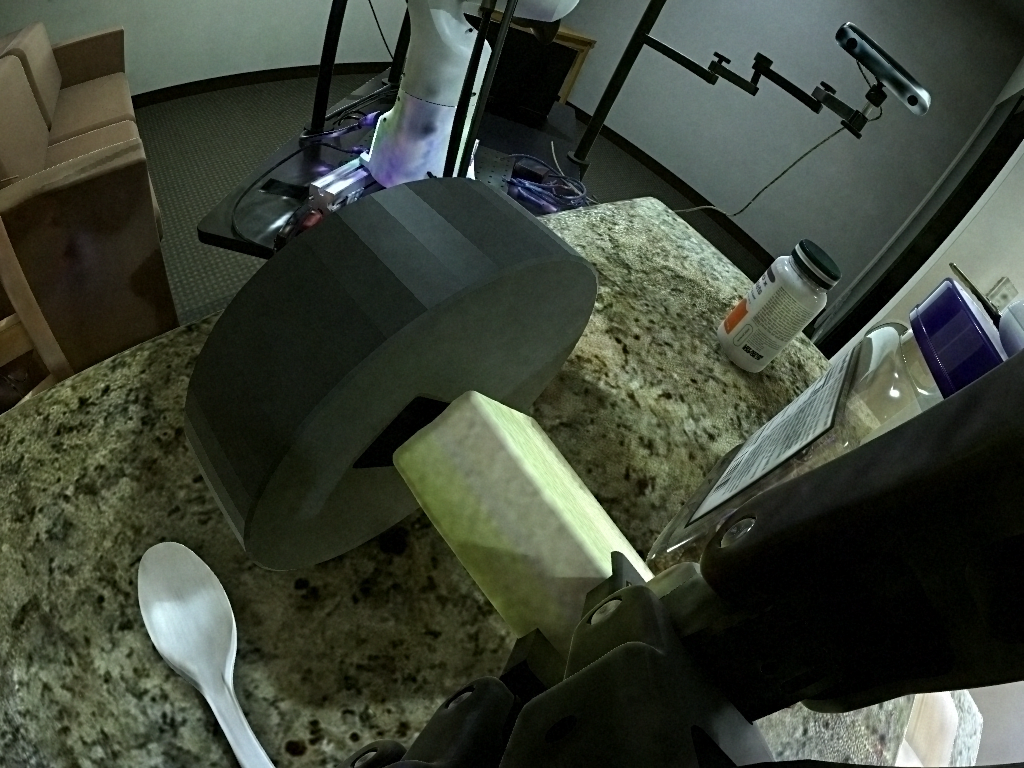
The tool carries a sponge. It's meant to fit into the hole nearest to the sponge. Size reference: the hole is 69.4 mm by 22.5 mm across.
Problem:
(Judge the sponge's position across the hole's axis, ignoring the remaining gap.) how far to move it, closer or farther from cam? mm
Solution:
farther, 7.6 mm

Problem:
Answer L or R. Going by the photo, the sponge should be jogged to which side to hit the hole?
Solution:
L

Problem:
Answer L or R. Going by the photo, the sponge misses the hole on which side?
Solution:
R

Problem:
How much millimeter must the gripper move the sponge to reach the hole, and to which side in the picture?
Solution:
7.9 mm to the left

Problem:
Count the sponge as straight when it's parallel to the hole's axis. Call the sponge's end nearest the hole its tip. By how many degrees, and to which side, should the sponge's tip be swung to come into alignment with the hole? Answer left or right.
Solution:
6 degrees, left

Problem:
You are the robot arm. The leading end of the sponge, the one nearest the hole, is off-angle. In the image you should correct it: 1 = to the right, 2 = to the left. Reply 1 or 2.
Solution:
2

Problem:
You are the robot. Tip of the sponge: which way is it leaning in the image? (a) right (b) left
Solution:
a
